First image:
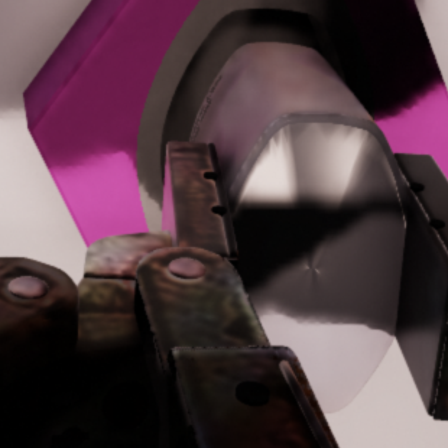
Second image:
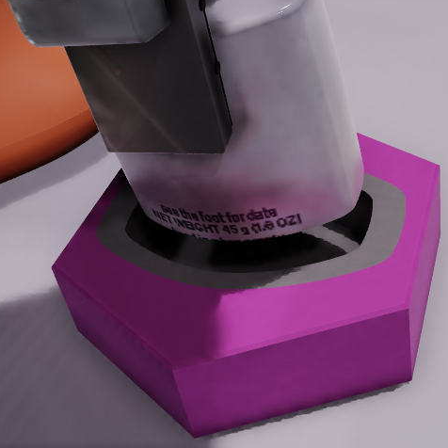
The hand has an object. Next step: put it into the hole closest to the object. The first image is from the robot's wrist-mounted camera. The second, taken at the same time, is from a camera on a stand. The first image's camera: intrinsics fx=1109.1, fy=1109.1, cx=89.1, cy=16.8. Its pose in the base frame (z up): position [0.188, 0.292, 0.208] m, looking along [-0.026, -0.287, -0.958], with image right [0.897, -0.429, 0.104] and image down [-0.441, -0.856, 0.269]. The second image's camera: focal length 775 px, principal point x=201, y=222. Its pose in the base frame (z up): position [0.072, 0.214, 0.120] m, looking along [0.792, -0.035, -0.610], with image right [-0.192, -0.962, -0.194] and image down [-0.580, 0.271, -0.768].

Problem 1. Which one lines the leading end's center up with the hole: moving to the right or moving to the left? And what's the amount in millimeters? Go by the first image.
0 mm
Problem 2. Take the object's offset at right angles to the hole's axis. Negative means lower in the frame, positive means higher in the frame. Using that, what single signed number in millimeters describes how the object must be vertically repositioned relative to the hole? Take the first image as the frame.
+2 mm
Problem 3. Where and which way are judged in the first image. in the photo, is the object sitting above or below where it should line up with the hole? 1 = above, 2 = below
2
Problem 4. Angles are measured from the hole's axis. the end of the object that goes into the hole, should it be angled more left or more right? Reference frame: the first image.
left
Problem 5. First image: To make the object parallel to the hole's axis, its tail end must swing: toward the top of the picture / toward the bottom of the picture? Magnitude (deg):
down, 5.2 degrees
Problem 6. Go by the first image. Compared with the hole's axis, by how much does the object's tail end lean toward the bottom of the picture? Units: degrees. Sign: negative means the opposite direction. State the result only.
-5.2
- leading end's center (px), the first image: x=267, y=168
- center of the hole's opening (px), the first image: x=256, y=144
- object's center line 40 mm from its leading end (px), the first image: x=305, y=255
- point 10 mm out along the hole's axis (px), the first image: x=270, y=165
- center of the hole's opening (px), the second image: x=245, y=214
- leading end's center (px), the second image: x=249, y=188
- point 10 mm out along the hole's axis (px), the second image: x=237, y=175
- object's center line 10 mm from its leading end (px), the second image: x=236, y=151
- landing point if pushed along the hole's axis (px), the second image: x=254, y=212
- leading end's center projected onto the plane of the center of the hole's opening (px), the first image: x=257, y=153
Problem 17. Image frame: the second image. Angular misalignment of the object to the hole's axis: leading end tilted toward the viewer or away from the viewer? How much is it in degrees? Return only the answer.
away, 5.0 degrees
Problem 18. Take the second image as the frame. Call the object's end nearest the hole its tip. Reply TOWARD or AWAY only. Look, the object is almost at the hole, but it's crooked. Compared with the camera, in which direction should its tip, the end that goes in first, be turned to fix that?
TOWARD
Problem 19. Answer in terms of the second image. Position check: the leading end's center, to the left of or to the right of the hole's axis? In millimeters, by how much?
right, 2 mm
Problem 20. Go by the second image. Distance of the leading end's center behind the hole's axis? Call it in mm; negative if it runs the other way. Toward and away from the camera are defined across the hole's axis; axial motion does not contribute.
0
